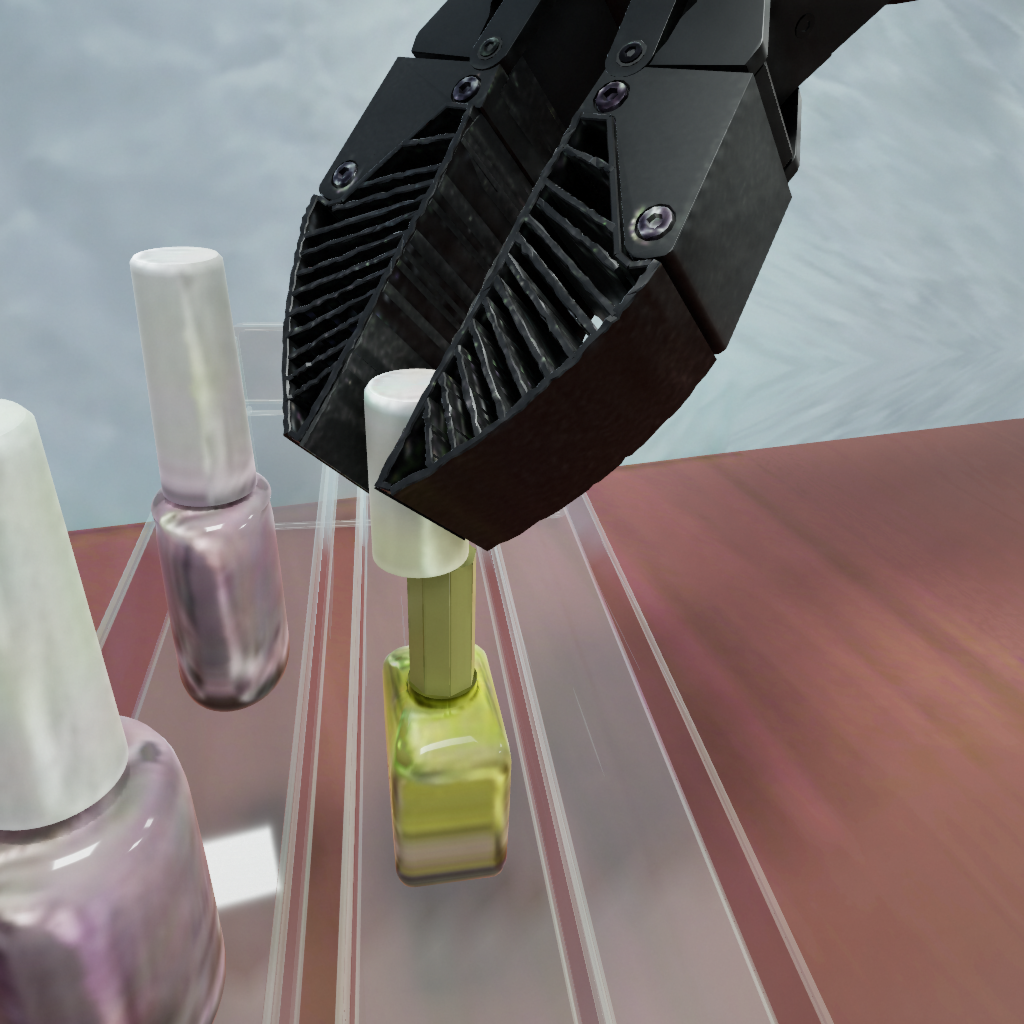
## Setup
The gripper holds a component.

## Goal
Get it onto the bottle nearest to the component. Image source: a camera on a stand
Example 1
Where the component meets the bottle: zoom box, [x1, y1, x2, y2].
[240, 380, 540, 680]
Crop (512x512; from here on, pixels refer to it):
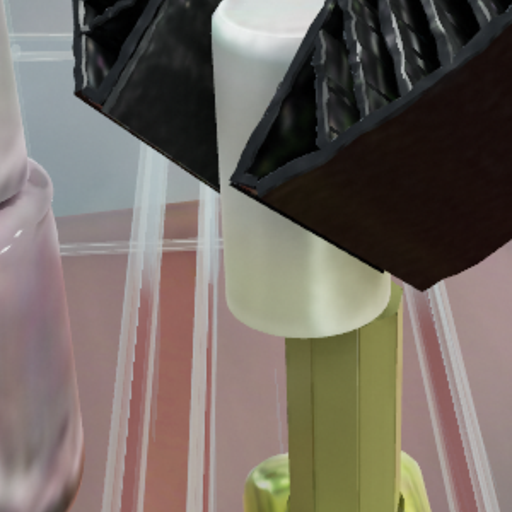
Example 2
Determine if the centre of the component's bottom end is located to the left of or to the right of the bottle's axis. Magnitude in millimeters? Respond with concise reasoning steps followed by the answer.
Leading end at [308, 293], bottle at [344, 296]
Gap along the axis ≈ 1.6 mm
Pushed straight on, it lands at [308, 307]
Its miss has a component of 35.5 px to the left
Scale that way ≈ 9.99 px/mm
Offset = 35.5 / 9.99 = 3.6 mm
So: left, 3.6 mm
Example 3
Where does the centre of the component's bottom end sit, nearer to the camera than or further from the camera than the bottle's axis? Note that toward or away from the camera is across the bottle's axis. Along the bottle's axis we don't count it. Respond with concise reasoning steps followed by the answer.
Leading end at [308, 293], bottle at [344, 296]
Gap along the axis ≈ 1.6 mm
Pushed straight on, it lands at [308, 307]
Its miss has a component of 10.2 px nearer to the camera
Scale that way ≈ 5.23 px/mm
Offset = 10.2 / 5.23 = 2.0 mm
So: nearer
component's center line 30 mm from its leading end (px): [299, 7]
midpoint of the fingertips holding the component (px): [248, 202]
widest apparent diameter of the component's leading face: 164 px
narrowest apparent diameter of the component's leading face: 85 px
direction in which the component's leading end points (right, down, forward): [-0.02, 0.88, 0.48]
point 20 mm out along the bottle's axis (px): [343, 116]
